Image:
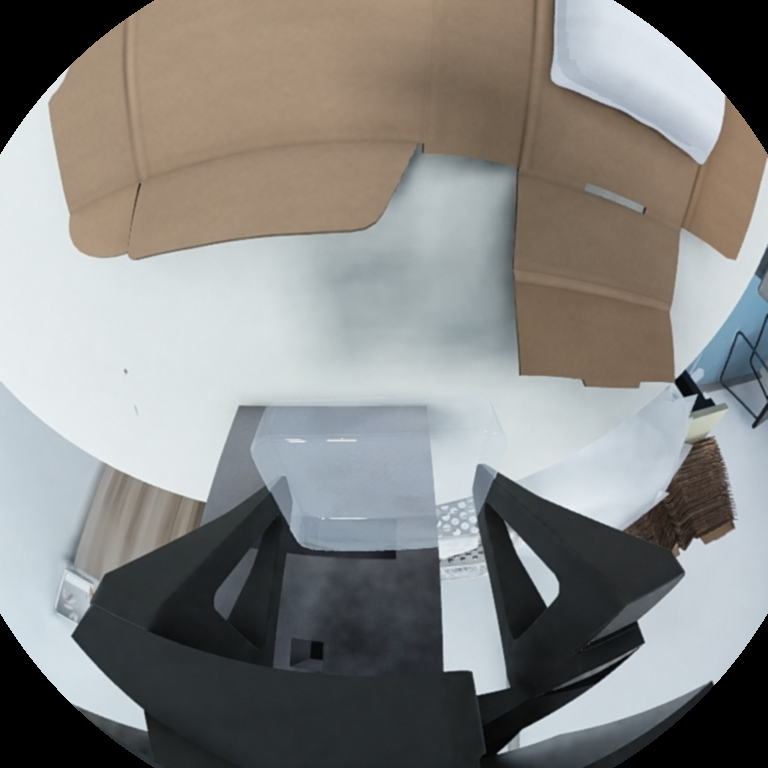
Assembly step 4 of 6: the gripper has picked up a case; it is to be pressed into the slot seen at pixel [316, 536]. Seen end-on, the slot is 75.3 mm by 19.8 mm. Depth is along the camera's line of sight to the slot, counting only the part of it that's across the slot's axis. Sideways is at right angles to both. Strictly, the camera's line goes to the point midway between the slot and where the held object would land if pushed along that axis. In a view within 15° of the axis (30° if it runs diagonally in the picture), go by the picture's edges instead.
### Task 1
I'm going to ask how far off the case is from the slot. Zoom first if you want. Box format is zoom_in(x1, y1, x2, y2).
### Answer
zoom_in(110, 308, 570, 768)
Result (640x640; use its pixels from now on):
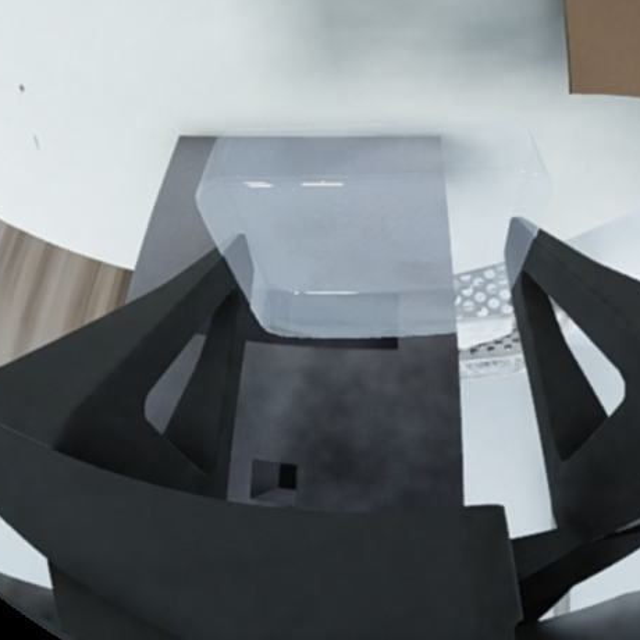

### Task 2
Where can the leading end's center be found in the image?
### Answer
(380, 314)

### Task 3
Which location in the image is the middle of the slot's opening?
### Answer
(287, 317)

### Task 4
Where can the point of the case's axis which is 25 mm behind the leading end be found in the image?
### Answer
(378, 275)

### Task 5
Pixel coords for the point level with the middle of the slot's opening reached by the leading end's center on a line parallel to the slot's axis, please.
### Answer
(381, 319)

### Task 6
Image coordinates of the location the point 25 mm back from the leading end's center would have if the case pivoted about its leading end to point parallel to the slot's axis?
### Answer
(378, 289)

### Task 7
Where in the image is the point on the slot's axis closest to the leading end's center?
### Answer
(283, 312)

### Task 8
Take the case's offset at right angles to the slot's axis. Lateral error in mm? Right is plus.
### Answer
28.4 mm

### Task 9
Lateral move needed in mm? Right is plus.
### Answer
-28.4 mm

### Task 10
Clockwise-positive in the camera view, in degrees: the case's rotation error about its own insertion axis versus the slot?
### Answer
-2°

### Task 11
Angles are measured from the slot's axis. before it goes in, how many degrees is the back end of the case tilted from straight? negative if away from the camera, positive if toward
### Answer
-9°

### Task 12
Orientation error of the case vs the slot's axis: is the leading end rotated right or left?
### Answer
left

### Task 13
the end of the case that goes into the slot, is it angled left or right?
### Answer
left
